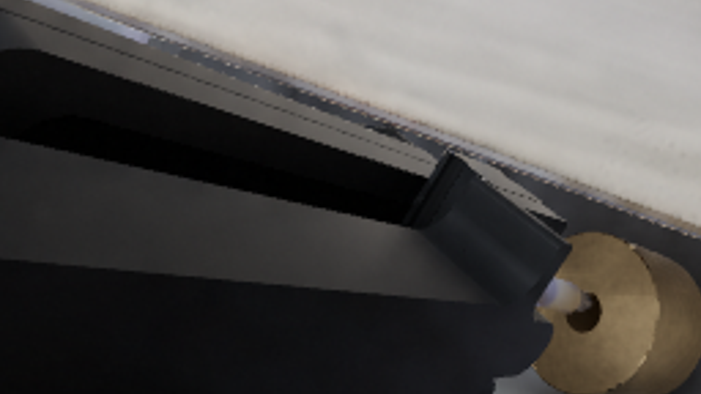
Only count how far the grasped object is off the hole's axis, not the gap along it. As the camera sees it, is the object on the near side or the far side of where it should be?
the near side

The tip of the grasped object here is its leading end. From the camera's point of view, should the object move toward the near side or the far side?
Toward the far side.

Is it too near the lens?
Yes

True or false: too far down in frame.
False

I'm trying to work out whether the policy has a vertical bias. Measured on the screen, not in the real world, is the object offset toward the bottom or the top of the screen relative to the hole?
Top
